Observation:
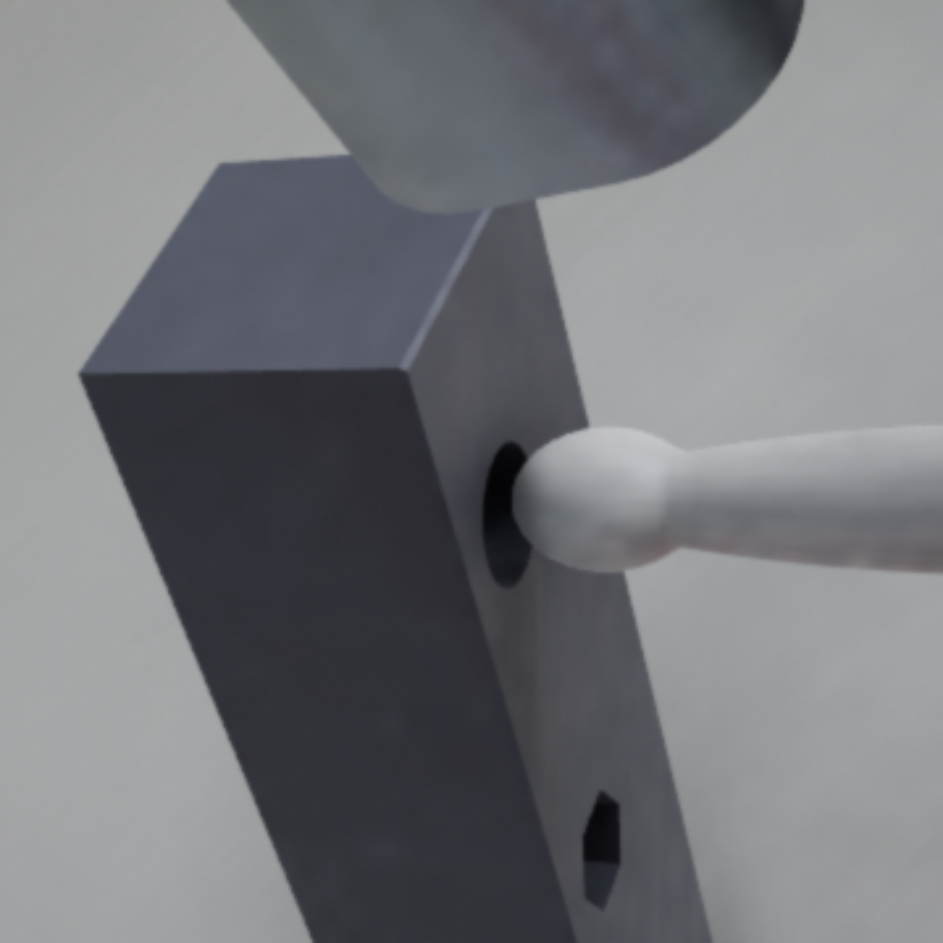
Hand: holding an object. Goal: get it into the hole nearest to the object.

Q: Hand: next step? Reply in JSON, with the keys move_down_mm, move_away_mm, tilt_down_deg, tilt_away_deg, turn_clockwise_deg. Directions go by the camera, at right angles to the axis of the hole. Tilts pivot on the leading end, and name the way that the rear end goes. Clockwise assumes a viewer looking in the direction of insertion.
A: {"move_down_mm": 1.6, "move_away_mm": 2.5, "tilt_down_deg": 1, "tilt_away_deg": 0, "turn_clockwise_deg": 0}
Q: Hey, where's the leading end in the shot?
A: (515, 499)
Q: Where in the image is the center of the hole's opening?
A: (509, 515)
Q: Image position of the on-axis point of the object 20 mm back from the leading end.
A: (704, 499)
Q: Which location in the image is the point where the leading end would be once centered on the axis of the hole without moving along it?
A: (523, 515)
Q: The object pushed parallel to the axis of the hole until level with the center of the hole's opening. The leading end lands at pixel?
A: (501, 499)
